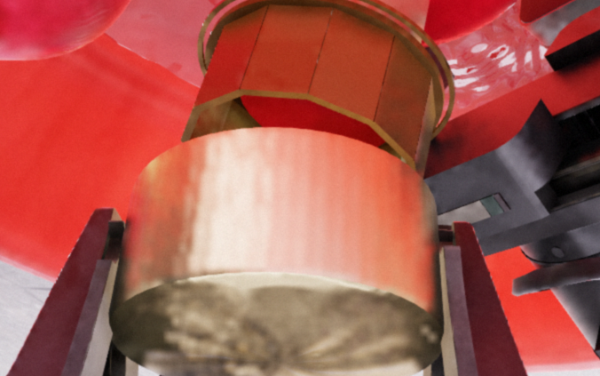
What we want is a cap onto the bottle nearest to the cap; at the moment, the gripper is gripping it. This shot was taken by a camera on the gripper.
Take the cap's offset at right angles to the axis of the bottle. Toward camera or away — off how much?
6.4 mm toward the camera.
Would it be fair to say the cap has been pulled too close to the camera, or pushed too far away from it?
pulled
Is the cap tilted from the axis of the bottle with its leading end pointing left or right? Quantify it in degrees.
11° left
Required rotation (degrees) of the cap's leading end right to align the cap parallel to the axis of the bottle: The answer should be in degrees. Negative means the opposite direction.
11
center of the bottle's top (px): (299, 169)
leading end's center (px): (285, 214)
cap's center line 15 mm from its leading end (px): (281, 301)
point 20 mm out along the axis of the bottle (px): (271, 271)
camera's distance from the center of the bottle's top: 14.4 cm
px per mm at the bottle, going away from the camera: 3.1
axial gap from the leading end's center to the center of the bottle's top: 12.7 mm
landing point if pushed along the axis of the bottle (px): (304, 149)
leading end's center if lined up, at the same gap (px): (281, 232)
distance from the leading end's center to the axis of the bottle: 6.4 mm
